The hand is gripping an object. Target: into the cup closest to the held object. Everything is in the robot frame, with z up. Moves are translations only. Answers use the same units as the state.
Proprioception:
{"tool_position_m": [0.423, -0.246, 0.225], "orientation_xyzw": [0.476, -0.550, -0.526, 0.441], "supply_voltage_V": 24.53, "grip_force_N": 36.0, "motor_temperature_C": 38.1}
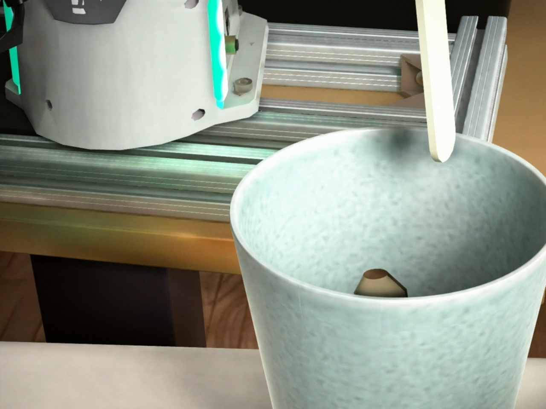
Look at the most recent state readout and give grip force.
36.0 N
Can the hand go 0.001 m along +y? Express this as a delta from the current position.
[0.000, 0.001, 0.000]
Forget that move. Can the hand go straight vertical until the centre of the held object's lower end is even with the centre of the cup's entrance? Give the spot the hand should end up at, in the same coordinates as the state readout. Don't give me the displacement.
[0.423, -0.246, 0.223]
